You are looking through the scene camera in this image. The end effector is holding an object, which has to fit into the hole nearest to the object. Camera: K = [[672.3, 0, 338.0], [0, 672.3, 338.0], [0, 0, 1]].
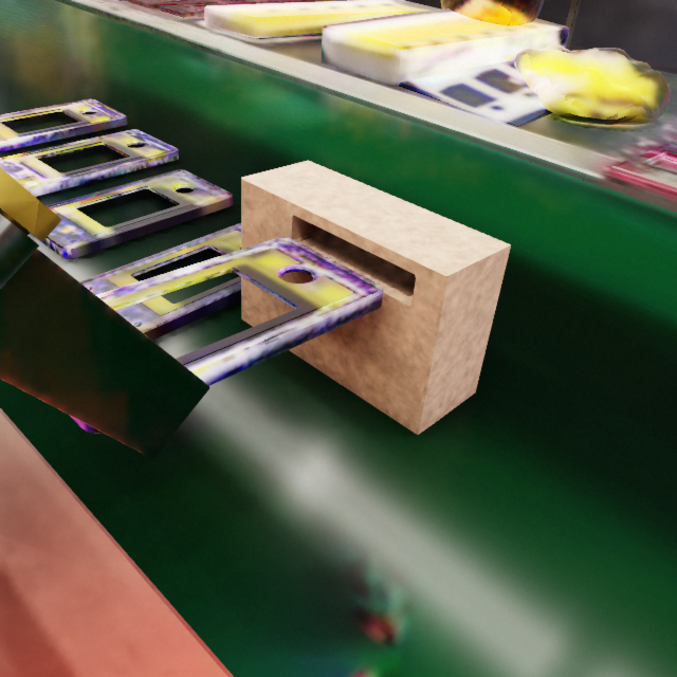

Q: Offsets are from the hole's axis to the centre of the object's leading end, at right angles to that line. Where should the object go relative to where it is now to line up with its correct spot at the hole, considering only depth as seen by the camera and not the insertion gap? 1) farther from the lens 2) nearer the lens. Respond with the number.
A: 2
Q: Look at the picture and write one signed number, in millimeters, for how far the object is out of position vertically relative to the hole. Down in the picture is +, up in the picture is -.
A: +1.3 mm
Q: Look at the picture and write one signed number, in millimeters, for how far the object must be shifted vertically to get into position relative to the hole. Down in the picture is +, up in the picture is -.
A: -1.3 mm
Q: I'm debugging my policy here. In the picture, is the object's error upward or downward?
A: Downward
